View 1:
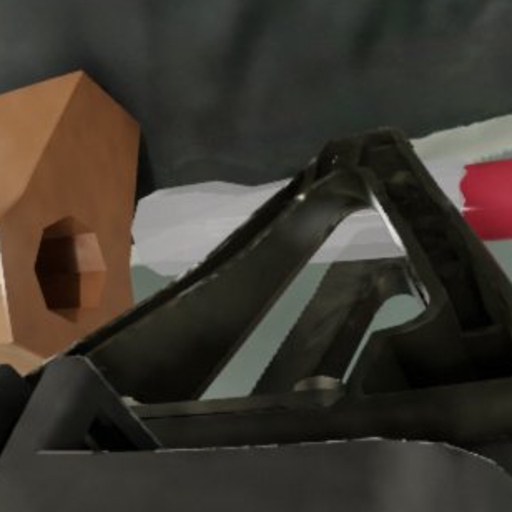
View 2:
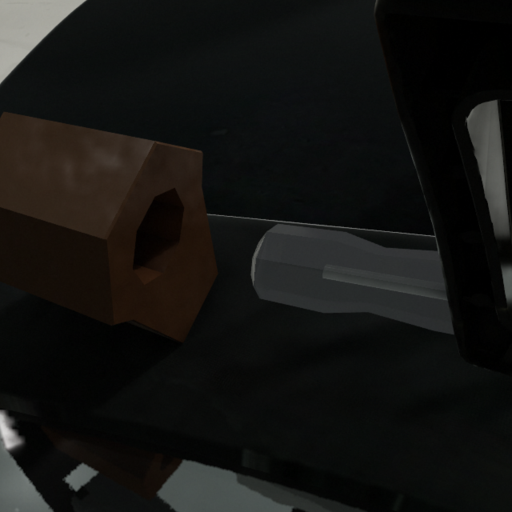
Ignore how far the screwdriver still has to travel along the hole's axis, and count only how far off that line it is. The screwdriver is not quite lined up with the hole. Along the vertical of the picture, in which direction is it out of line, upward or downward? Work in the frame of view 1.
Upward
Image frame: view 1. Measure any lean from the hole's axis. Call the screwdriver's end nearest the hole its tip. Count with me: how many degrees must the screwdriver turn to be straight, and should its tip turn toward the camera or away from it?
6.1 degrees, toward the camera.
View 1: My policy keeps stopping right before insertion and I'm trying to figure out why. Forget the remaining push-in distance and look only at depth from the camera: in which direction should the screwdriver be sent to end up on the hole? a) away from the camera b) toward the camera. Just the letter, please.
a
